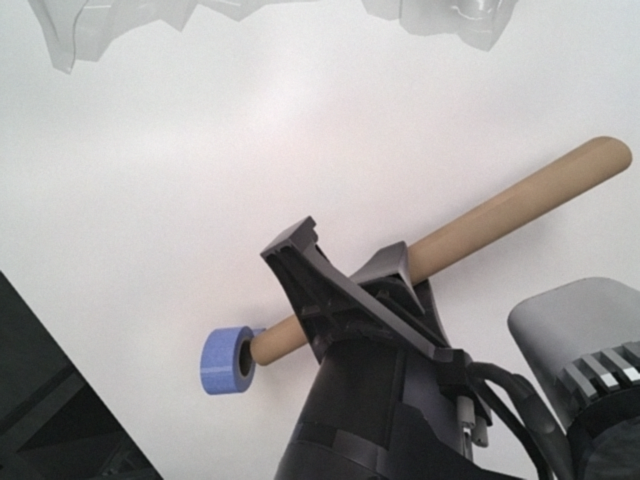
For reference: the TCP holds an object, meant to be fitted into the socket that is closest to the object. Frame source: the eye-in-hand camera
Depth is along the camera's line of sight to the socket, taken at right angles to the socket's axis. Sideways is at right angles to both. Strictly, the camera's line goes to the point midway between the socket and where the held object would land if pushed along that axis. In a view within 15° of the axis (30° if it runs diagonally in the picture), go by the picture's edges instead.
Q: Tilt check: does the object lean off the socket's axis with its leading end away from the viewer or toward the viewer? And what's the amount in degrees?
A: Away, 20 deg
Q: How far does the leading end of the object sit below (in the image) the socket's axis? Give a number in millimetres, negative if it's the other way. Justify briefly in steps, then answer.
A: Leading end at [259, 351], socket at [246, 357]
Gap along the axis ≈ 5.3 mm
Pushed straight in, it lands at [253, 352]
Its miss has a component of 4.4 px toward the top of the picture
Scale that way ≈ 1.33 px/mm
Offset = 4.4 / 1.33 = 3.3 mm
Answer: -3.3
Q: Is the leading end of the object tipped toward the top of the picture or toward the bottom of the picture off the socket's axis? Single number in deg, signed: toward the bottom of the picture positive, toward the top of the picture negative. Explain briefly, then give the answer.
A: Leading end at [259, 351]
50 mm back along its center line: [306, 325]
If it were straight, that would be at [316, 346]
The difference has a component of 21.3 px toward the top of the picture
At about 1.29 px/mm, that's 21.3 / 1.29 = 16.5 mm
Its back end leans asin(16.5 / 50) = 19° that way, so its leading end points toward the bottom of the picture
Answer: 19
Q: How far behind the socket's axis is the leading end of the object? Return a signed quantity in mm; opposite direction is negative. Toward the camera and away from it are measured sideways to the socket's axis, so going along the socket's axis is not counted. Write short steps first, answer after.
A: Leading end at [259, 351], socket at [246, 357]
Gap along the axis ≈ 5.3 mm
Pushed straight in, it lands at [253, 352]
Its miss has a component of 7.1 px away from the viewer
Scale that way ≈ 0.45 px/mm
Offset = 7.1 / 0.45 = 15.8 mm
Answer: 15.8
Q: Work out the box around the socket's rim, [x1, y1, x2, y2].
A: [239, 339, 252, 376]
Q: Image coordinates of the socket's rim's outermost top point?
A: [246, 339]
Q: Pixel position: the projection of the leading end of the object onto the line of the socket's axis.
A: [252, 356]
